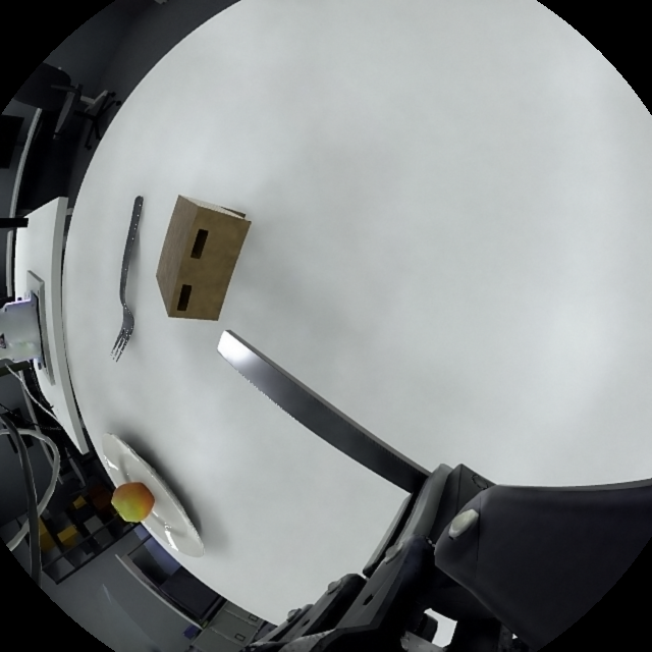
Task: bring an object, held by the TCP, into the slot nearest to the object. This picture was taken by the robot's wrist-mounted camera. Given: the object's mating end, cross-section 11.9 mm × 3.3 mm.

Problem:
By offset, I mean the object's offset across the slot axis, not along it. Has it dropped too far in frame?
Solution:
Yes

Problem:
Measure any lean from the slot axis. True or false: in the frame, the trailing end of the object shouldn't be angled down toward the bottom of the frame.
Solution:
True

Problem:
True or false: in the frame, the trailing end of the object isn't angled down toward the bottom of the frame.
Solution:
False

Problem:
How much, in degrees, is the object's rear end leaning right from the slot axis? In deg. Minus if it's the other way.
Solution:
17

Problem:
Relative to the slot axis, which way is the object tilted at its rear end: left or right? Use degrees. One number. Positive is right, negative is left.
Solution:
17
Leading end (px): (222, 340)
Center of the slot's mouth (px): (184, 298)
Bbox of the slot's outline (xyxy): [176, 284, 192, 311]
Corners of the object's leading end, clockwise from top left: (224, 329), (229, 328), (221, 350), (216, 351)
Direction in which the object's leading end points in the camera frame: [-0.81, -0.51, 0.31]
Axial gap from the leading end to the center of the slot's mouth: 34.8 mm
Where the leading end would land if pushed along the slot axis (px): (199, 301)
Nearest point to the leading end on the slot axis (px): (204, 337)
